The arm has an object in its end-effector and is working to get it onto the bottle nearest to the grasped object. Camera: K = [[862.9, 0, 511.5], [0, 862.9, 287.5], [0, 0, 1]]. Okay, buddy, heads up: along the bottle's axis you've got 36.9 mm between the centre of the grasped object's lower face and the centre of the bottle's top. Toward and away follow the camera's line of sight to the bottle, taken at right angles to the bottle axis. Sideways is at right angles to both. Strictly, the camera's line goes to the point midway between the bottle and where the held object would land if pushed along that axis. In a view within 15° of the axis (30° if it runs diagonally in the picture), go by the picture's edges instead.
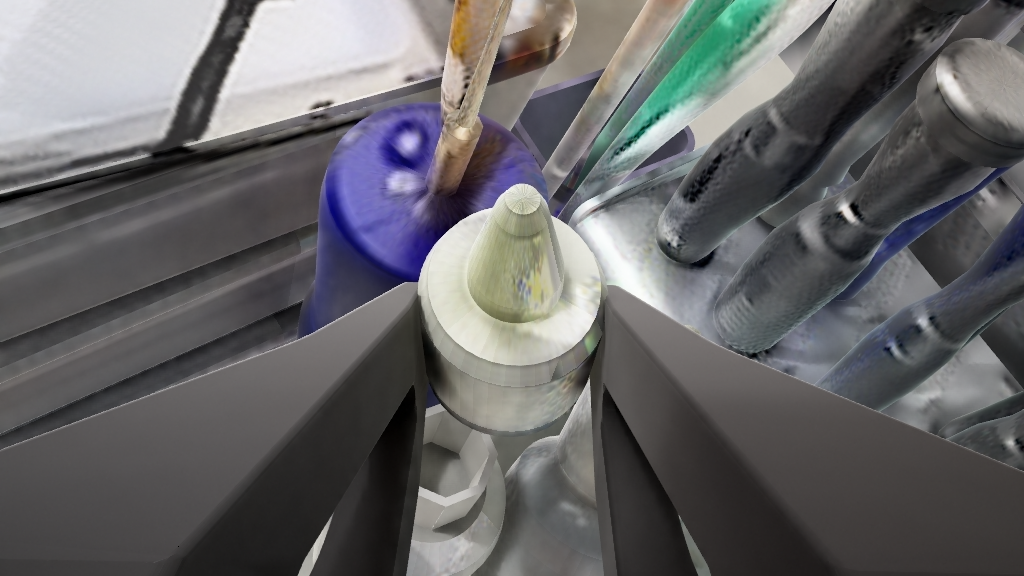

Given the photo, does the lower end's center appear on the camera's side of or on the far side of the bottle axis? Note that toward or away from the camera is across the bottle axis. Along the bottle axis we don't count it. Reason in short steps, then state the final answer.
Lower end at [505, 357], bottle at [445, 453]
Gap along the axis ≈ 36.9 mm
Pushed straight on, it lands at [460, 440]
Its miss has a component of 18.3 px away from the camera
Scale that way ≈ 5.6 px/mm
Offset = 18.3 / 5.6 = 3.3 mm
Answer: Far side
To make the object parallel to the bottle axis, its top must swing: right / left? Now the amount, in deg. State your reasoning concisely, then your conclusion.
Lower end at [505, 357]
30 mm back along its center line: [512, 243]
If it were straight, that would be at [566, 248]
The difference has a component of 49.6 px left
At about 9.48 px/mm, that's 49.6 / 9.48 = 5.2 mm
Its top leans asin(5.2 / 30) = 10° that way, so its lower end points right
Answer: Right, 10°
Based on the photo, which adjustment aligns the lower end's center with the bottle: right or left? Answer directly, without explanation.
Left
